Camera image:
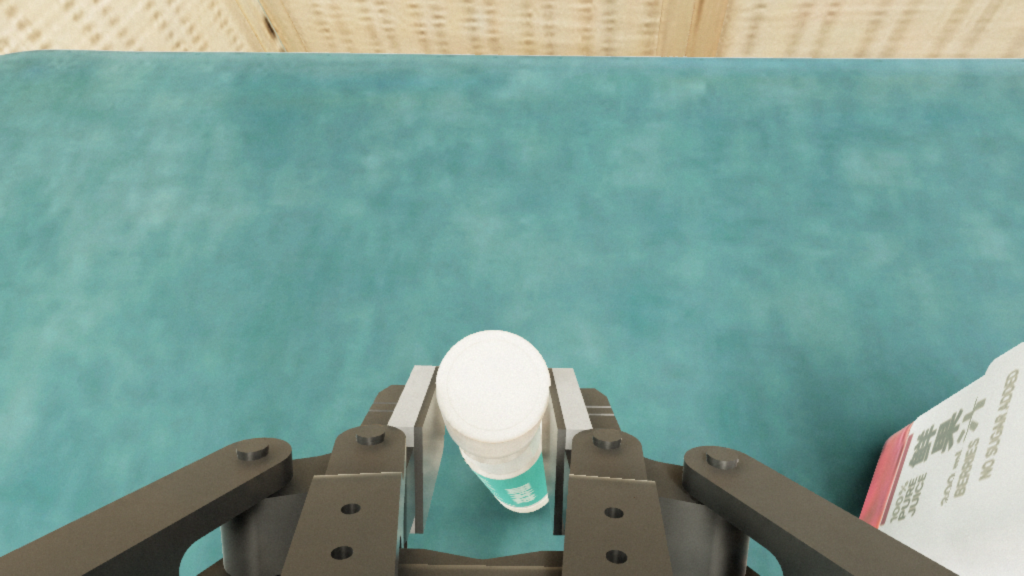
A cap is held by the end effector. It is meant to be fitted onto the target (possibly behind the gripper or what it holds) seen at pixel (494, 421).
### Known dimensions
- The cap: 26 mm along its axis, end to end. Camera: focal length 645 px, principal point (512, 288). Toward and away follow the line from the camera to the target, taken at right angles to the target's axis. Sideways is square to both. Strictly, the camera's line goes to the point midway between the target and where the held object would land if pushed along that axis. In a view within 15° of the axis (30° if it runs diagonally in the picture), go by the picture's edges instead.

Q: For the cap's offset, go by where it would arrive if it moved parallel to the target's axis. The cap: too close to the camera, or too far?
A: Too far
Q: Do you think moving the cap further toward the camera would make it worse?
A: No
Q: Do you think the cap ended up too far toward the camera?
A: No
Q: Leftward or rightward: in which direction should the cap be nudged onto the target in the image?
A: Leftward
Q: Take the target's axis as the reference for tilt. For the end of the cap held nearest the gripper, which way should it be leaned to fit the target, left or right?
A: left
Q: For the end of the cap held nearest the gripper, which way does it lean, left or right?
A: right
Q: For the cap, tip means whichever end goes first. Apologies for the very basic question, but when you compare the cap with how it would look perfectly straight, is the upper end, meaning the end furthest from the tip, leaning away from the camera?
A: No
